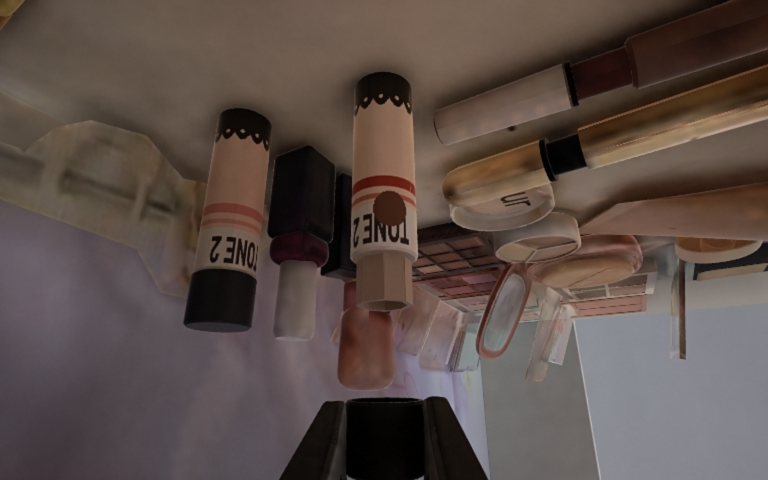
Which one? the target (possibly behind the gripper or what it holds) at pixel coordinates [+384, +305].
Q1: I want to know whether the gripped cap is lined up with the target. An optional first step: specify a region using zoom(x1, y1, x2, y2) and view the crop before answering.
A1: zoom(260, 230, 510, 480)
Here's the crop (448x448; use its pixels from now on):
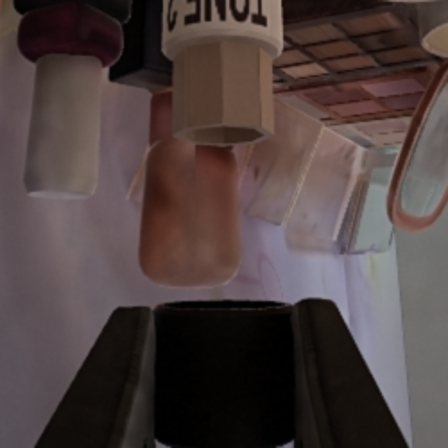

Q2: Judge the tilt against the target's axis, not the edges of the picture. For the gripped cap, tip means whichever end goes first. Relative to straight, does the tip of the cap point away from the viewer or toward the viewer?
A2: toward

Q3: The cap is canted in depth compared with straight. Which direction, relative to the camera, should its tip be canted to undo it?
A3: Away from the camera
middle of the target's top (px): (223, 135)
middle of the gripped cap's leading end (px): (224, 304)
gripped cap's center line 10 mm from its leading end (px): (224, 384)
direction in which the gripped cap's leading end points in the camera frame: [-0.01, -0.96, 0.29]
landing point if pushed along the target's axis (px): (223, 133)
